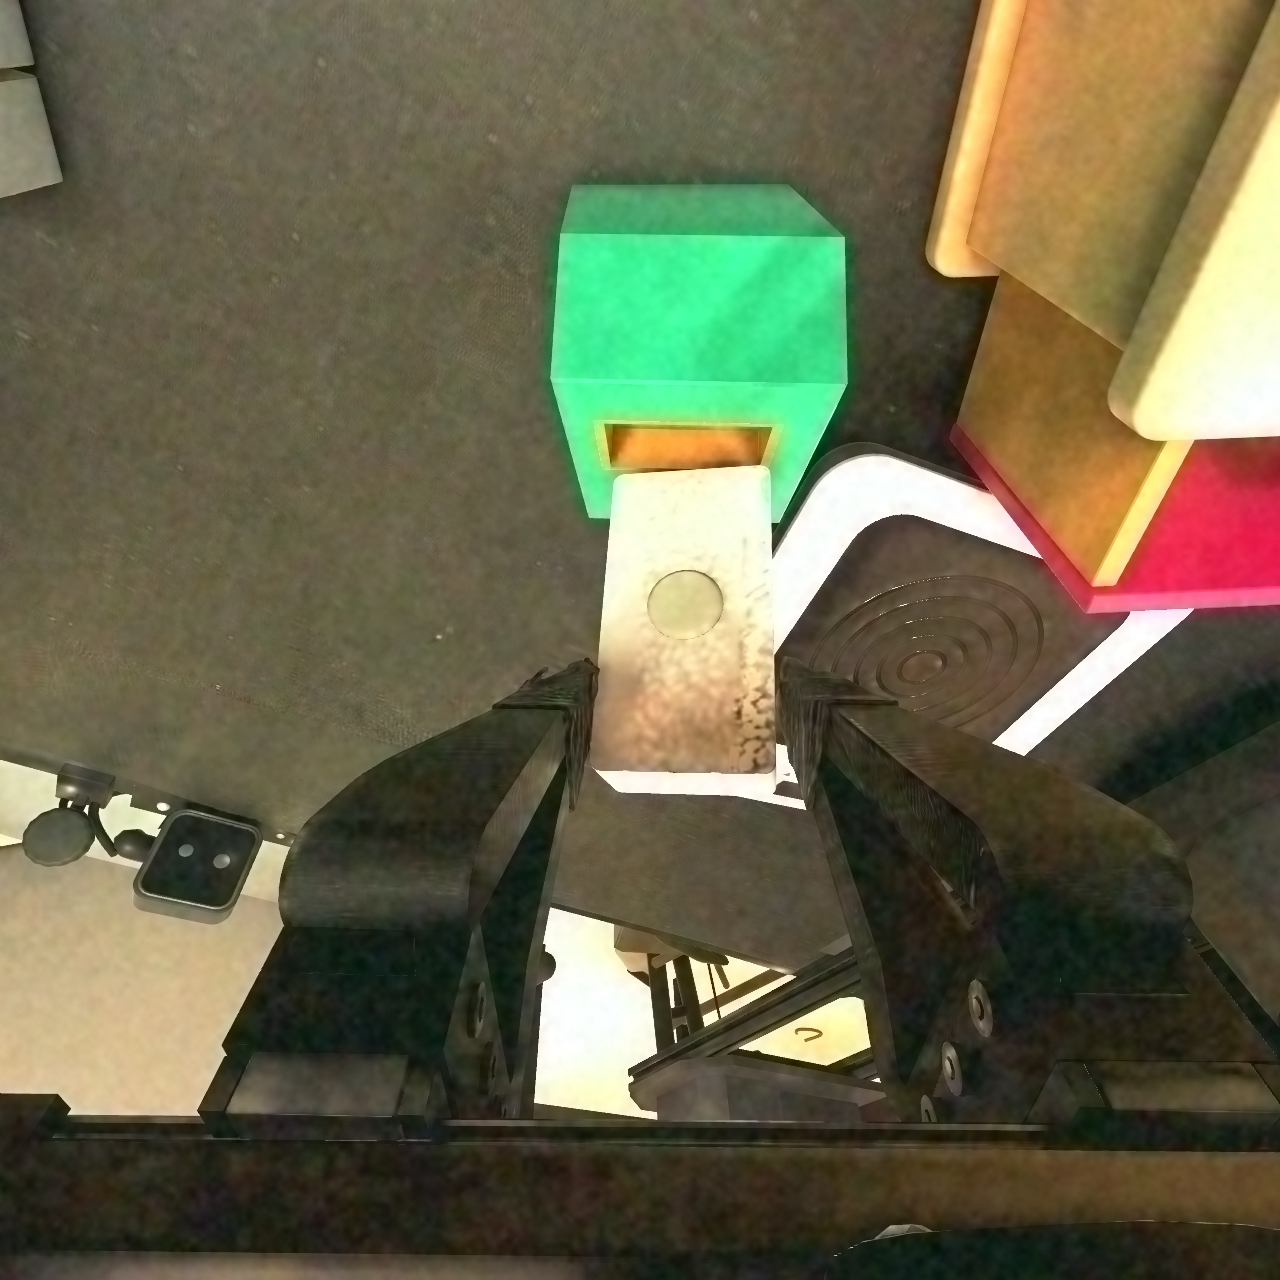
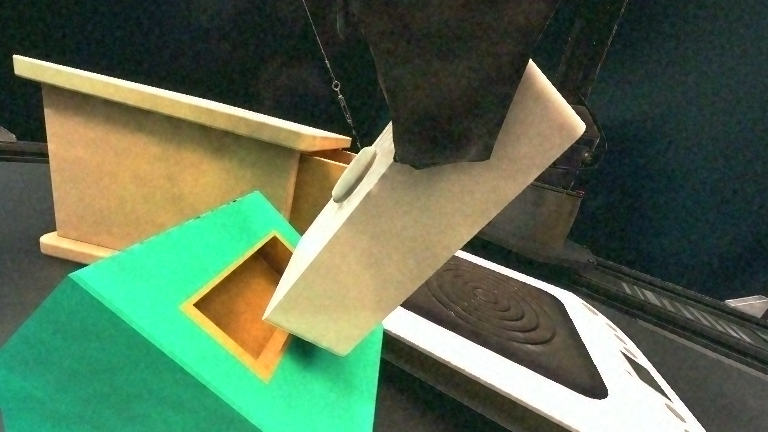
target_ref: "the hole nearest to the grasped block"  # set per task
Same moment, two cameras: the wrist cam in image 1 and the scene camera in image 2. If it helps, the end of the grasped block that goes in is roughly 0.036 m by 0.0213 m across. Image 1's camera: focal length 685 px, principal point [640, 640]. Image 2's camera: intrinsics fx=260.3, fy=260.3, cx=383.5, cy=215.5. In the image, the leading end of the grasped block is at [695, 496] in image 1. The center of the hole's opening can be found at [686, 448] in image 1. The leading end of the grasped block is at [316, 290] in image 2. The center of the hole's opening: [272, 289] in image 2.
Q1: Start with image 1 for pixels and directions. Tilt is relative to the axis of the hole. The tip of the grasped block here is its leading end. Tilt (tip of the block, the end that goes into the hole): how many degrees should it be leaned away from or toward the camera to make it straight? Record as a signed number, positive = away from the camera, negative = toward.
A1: -12.5°
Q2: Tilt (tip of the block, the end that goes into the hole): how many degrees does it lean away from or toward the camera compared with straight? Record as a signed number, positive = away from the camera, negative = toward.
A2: 12.5°
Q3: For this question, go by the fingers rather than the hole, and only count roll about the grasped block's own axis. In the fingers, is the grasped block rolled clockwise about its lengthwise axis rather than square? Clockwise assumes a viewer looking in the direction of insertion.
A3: No
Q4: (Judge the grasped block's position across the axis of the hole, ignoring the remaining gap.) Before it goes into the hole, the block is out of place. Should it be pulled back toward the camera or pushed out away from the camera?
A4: Pulled back
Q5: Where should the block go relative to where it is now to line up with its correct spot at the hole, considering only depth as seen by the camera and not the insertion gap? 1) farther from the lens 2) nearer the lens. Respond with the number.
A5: 2
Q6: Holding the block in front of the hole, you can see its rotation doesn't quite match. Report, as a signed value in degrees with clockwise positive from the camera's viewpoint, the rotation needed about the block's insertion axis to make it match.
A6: +9.5 degrees
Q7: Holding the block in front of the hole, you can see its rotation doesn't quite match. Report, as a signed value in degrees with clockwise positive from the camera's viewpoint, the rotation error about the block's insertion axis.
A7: -9.5 degrees
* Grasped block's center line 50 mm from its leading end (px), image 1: [688, 690]
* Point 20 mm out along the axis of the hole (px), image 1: [683, 530]
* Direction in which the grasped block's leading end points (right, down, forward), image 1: [0.06, -0.92, 0.39]
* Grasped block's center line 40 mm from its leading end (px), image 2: [405, 189]
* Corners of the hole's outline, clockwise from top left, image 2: [192, 304], [275, 234], [318, 280], [268, 371]
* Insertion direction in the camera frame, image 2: [-0.78, 0.57, 0.26]
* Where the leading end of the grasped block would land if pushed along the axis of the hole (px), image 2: [297, 303]
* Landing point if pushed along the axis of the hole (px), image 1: [696, 464]
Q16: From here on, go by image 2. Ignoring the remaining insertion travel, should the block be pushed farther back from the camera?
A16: No.
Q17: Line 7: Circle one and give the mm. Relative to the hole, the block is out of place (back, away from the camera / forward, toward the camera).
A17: Back, away from the camera, 5.0 mm
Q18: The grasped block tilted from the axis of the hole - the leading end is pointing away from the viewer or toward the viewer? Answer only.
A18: Away
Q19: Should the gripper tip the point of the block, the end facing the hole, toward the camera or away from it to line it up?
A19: Toward the camera
